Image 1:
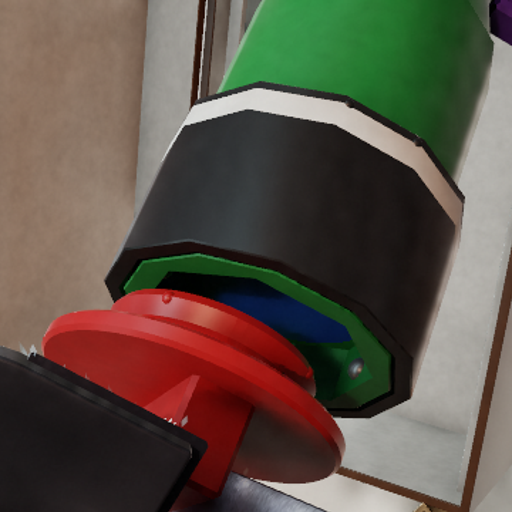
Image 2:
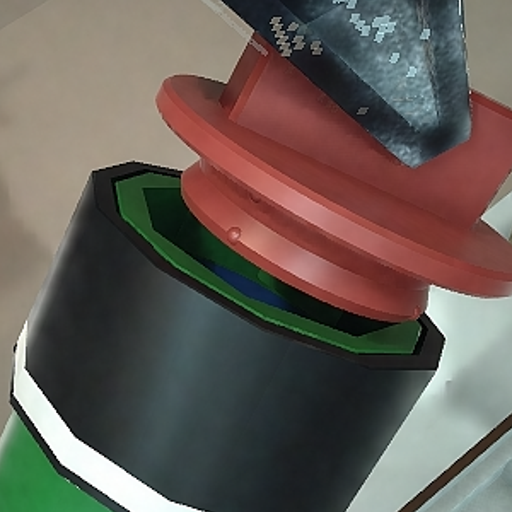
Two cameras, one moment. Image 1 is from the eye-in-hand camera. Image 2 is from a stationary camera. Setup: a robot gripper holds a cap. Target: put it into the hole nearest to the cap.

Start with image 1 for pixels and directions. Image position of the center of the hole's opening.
[254, 339]
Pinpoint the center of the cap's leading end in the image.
[214, 347]
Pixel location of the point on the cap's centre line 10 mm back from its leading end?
[194, 394]
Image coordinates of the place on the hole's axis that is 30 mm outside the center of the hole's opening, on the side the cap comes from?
[196, 482]
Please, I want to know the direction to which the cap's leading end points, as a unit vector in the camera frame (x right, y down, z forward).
[0.37, -0.85, 0.37]
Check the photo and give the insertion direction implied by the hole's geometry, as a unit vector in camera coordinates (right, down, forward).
[0.36, -0.84, 0.40]
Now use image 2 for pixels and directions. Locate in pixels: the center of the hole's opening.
[269, 253]
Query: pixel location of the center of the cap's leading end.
[297, 245]
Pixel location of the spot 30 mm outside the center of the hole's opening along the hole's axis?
[362, 80]
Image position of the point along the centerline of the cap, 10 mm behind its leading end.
[331, 188]
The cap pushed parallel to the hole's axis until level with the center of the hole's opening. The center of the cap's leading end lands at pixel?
[283, 272]
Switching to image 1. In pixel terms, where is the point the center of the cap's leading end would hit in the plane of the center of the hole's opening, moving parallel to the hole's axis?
[223, 325]
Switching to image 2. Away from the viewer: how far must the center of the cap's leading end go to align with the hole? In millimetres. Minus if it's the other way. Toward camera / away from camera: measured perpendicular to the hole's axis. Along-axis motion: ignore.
5.5
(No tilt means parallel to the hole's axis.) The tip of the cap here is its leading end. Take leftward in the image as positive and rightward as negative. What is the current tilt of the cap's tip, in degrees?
2°
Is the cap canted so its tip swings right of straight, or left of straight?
Left
